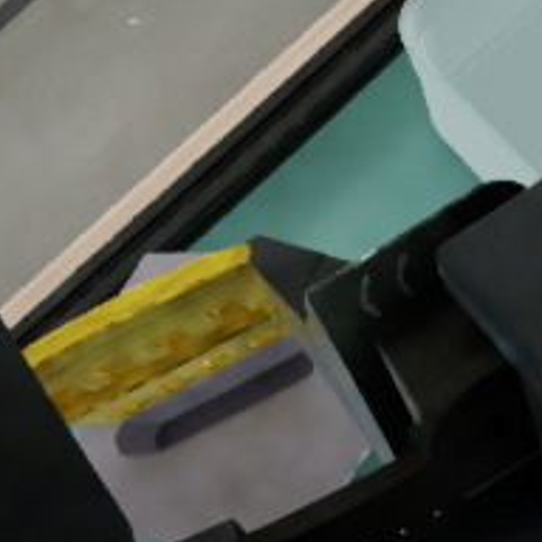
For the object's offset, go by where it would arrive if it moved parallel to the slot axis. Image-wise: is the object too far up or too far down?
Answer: Too far up
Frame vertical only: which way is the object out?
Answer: Toward the top
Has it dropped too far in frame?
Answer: No
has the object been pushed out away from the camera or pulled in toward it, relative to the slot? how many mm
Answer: pushed out away from the camera, 3.9 mm
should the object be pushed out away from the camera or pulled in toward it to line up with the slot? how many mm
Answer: pulled in toward the camera, 3.9 mm
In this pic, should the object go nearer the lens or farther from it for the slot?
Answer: Nearer
